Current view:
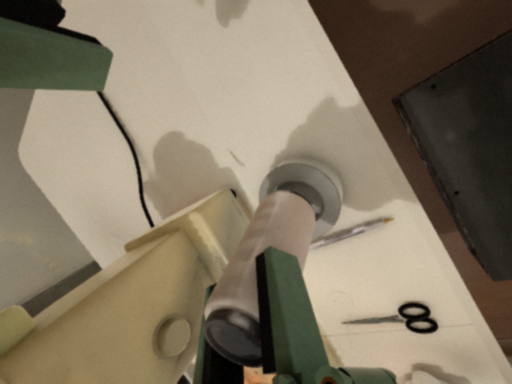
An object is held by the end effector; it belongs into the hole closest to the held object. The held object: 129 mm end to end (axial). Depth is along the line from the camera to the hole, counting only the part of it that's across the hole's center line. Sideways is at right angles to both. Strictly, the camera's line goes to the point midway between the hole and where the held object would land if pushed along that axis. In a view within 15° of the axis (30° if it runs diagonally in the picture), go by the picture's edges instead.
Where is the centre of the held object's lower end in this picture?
(287, 212)

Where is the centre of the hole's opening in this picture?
(296, 203)

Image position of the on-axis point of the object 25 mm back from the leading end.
(281, 225)

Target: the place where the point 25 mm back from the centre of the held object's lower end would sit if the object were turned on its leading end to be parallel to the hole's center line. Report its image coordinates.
(279, 224)

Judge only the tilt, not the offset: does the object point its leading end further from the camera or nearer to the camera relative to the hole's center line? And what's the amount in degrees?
1.1° nearer
